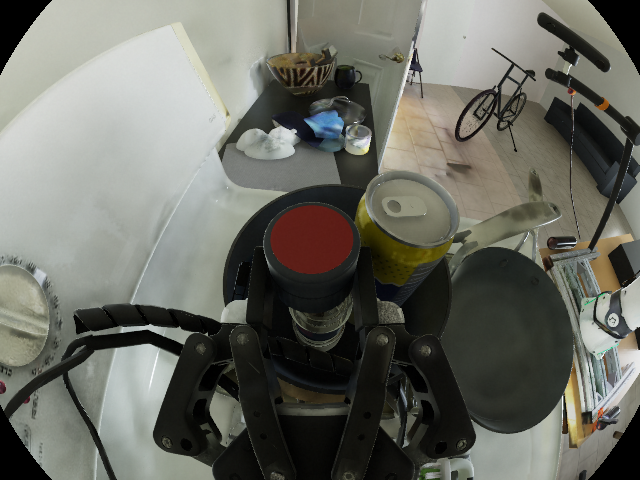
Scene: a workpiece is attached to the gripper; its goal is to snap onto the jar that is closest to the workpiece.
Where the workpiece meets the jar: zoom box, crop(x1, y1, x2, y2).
crop(220, 200, 360, 340)
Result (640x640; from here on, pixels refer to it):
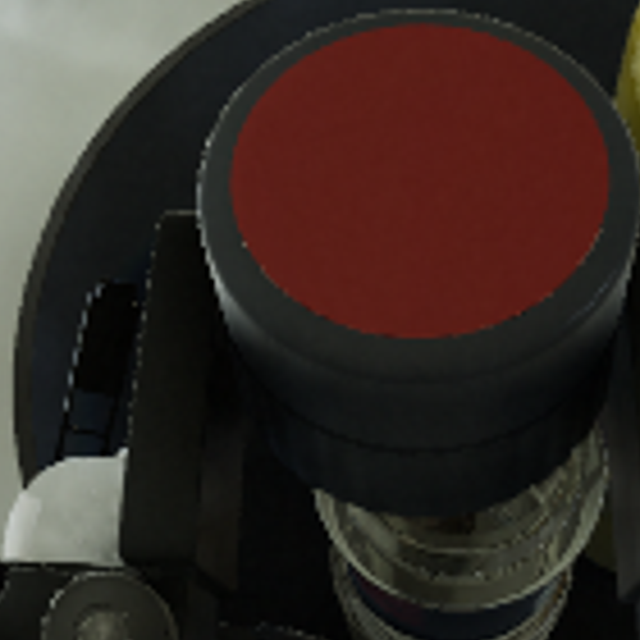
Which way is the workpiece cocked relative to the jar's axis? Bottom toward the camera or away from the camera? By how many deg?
0°
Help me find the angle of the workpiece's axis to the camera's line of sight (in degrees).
26°
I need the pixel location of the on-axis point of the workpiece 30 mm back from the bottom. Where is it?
[420, 190]
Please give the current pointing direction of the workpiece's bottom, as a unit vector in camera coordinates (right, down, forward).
[-0.01, 0.56, 0.83]
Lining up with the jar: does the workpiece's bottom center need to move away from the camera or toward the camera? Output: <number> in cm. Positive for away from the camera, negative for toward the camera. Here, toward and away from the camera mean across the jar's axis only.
-0.4
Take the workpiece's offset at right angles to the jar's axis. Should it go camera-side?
Yes.
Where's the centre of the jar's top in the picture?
[462, 429]
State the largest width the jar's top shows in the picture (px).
259 px
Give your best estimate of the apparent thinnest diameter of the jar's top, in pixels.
238 px
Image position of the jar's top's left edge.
[331, 426]
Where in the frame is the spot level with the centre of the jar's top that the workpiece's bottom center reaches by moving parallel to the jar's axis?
[425, 398]
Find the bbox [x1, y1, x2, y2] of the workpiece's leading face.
[233, 177, 615, 520]
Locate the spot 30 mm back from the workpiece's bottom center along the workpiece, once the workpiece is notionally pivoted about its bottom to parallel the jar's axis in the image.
[421, 192]
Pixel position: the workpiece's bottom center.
[424, 336]
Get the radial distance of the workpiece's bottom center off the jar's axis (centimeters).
0.7 cm
